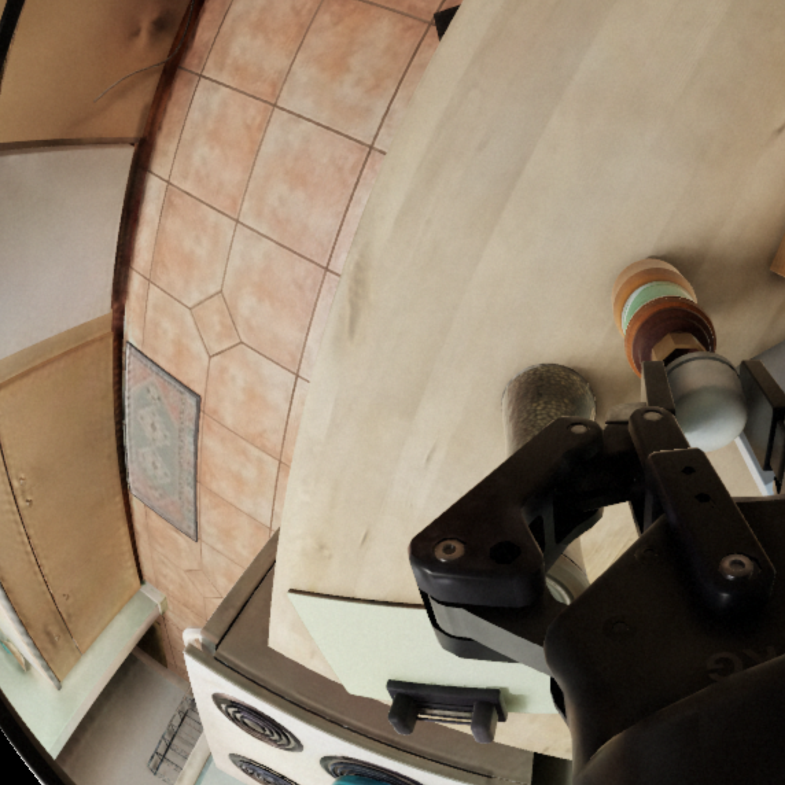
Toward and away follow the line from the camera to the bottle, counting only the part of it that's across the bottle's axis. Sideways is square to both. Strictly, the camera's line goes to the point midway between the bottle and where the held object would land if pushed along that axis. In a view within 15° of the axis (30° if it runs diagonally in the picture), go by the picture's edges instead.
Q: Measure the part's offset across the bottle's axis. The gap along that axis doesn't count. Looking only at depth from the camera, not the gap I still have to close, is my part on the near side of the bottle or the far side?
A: It's on the near side.
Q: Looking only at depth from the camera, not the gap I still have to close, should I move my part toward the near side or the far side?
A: Toward the far side.
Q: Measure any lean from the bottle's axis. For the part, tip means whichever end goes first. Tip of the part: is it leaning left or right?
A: Right.
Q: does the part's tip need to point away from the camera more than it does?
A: yes
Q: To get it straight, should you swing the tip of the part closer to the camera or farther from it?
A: farther
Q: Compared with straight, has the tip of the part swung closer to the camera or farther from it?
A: closer
